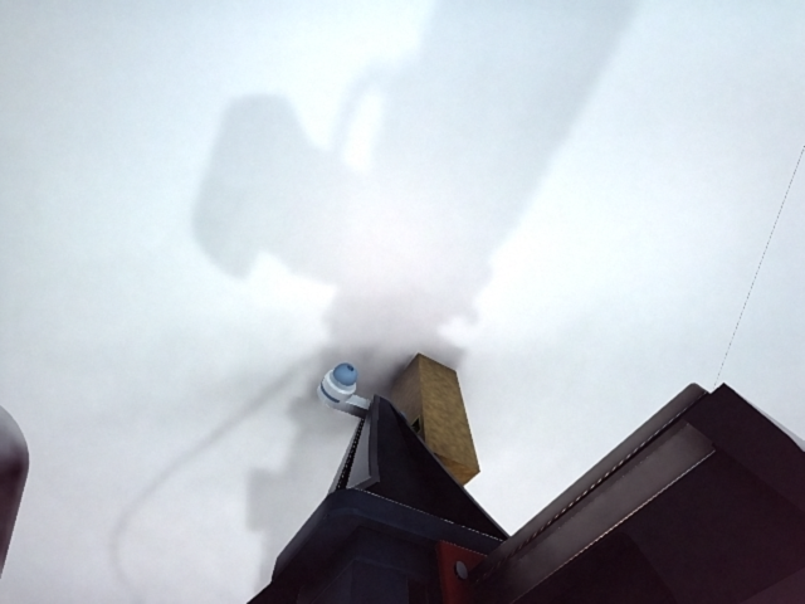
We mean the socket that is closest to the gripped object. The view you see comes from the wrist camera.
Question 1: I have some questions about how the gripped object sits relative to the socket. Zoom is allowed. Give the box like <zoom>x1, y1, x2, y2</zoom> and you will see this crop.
<zoom>330, 350, 460, 480</zoom>
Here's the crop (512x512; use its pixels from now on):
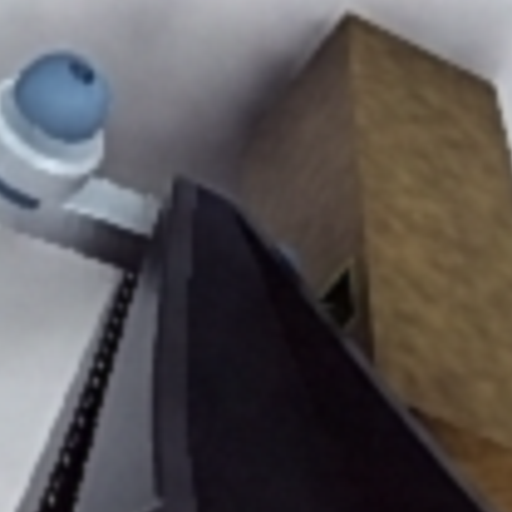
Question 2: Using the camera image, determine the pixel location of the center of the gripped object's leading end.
(286, 289)
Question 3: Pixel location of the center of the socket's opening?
(335, 308)
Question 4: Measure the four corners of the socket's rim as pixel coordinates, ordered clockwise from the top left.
(350, 264), (353, 317), (321, 353), (319, 299)
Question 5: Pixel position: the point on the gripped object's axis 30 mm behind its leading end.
(56, 195)
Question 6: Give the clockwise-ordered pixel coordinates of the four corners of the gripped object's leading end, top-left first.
(298, 251), (303, 294), (274, 328), (271, 285)
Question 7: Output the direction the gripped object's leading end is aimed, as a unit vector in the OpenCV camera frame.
[0.84, 0.46, 0.30]
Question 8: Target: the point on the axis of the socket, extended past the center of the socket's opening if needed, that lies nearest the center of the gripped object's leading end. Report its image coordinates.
(293, 290)
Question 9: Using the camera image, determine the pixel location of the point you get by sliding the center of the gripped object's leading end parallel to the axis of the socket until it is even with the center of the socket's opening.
(328, 307)
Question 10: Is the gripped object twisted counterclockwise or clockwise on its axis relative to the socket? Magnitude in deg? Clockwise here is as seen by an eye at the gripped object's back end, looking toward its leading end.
Unclear from this view: somewhere between 14° clockwise and 24° counterclockwise. I'd look again from closer, or from another side.
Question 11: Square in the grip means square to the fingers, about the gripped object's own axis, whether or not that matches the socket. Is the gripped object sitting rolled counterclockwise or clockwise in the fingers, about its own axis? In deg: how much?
Hard to tell from this view: somewhere between 17° clockwise and 21° counterclockwise. I'd look again from closer, or from another side.
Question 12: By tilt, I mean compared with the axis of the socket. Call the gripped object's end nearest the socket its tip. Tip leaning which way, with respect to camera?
Away from the camera.
